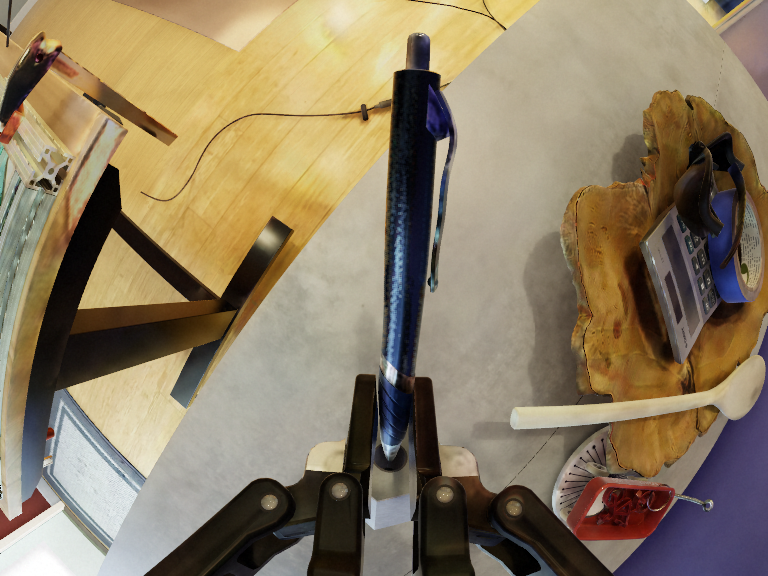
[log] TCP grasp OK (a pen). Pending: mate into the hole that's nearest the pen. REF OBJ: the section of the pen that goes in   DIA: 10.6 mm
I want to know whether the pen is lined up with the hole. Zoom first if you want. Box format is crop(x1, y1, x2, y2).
crop(310, 390, 430, 510)
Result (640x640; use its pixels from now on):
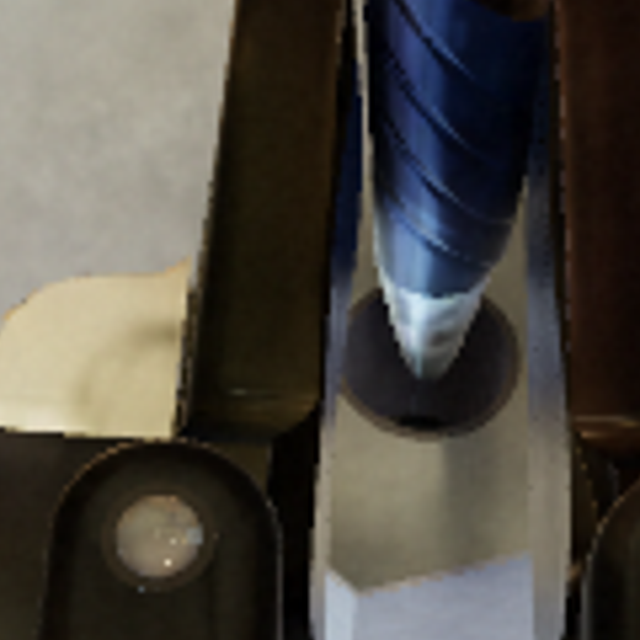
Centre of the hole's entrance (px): [425, 356]
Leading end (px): [427, 365]
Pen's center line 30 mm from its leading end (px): [450, 115]
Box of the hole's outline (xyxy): [340, 286, 509, 430]
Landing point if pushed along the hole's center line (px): [426, 374]
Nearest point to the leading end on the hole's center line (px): [426, 348]
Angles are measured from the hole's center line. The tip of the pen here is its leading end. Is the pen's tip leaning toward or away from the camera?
It's leaning toward the camera.
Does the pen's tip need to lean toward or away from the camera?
It needs to lean away from the camera.
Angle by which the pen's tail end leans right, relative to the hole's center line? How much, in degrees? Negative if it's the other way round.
-1
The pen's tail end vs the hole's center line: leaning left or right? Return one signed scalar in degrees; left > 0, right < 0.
1
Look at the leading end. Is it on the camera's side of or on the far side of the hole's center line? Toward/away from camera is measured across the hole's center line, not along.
Camera's side
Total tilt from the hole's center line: 8°
